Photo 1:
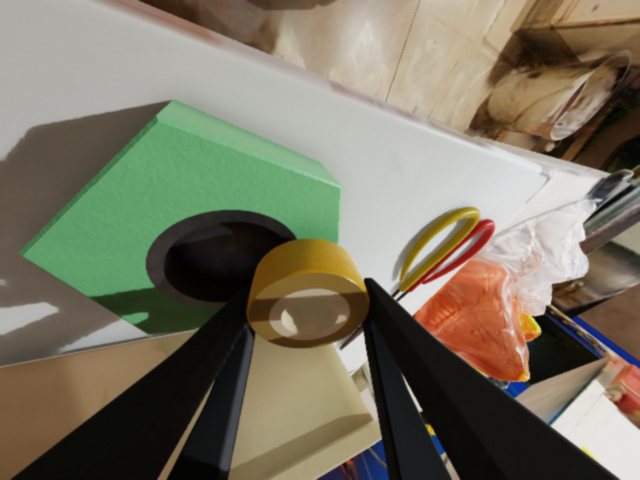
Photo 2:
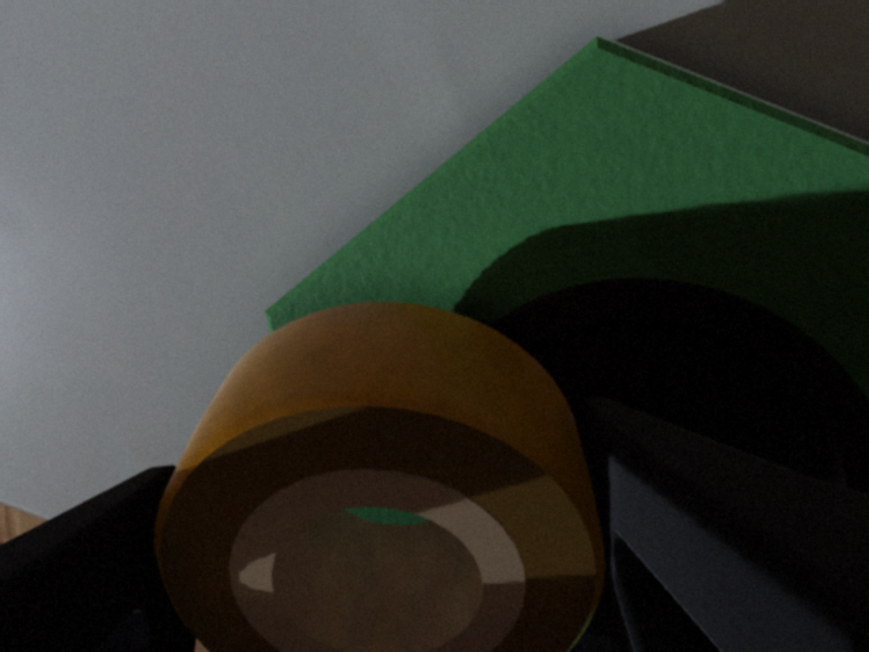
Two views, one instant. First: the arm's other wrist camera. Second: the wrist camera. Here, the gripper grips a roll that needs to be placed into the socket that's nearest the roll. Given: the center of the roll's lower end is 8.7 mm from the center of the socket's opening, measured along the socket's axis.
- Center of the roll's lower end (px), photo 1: (307, 279)
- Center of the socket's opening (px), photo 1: (235, 268)
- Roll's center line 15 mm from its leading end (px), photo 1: (309, 308)
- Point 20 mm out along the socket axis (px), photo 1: (238, 314)
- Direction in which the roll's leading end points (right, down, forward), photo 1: [-0.11, -0.55, 0.83]
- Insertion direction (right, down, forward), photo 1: [-0.34, -0.64, 0.69]
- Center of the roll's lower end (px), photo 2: (393, 461)
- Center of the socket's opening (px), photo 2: (635, 493)
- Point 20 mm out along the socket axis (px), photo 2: (627, 608)
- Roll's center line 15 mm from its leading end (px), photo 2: (380, 558)
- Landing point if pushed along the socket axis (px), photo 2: (417, 426)
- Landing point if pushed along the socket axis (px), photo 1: (301, 264)
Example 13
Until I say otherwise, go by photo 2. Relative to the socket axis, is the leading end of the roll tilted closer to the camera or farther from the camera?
Closer
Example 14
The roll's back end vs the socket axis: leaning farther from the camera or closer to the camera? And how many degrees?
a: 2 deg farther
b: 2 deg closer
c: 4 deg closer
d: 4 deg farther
d
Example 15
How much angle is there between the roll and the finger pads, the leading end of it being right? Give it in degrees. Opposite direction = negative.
5
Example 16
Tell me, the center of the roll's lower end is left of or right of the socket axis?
Left
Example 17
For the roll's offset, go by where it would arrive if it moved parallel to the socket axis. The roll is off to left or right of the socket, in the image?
Left
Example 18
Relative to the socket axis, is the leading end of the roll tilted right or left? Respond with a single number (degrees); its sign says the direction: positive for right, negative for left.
-16
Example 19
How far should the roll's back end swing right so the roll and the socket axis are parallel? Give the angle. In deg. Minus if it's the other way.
-16
